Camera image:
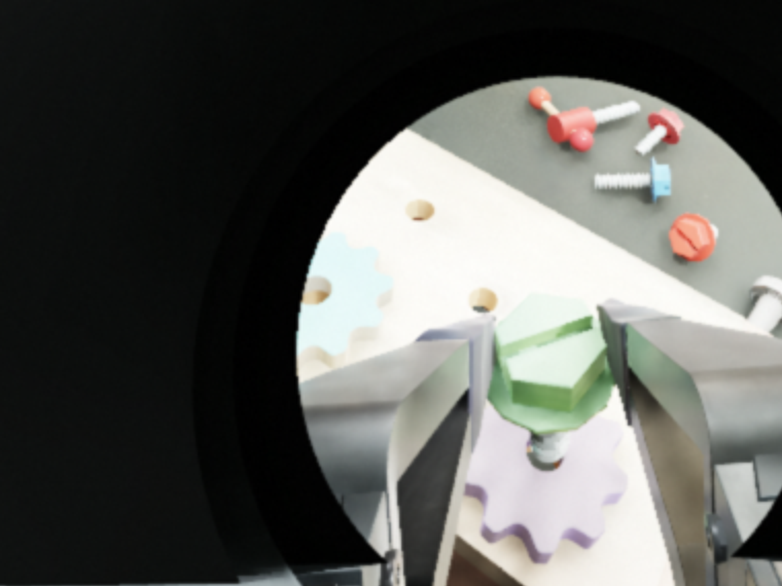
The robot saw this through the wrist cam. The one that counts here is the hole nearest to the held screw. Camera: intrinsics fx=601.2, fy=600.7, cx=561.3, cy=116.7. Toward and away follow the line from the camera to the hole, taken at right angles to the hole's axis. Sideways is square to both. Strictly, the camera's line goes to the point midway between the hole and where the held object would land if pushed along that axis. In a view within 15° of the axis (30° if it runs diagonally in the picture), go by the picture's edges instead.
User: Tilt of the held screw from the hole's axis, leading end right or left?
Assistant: right

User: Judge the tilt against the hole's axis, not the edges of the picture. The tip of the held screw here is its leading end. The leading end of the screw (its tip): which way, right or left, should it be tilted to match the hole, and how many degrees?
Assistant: Left, 10°

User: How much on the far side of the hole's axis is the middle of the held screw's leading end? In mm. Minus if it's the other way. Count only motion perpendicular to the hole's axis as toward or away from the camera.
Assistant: 0.0

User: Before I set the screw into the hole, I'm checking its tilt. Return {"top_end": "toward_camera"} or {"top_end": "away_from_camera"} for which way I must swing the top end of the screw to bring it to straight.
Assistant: {"top_end": "away_from_camera"}

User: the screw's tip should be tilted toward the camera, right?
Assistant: yes
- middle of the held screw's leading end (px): (547, 444)
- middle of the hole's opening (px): (545, 450)
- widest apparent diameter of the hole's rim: 42 px
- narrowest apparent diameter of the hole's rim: 38 px
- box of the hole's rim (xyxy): [526, 430, 564, 471]
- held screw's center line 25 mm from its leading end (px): (547, 403)
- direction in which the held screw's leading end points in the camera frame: [-0.01, 0.79, 0.61]
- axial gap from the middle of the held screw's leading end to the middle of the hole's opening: 3.7 mm
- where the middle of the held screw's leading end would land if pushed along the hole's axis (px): (545, 450)
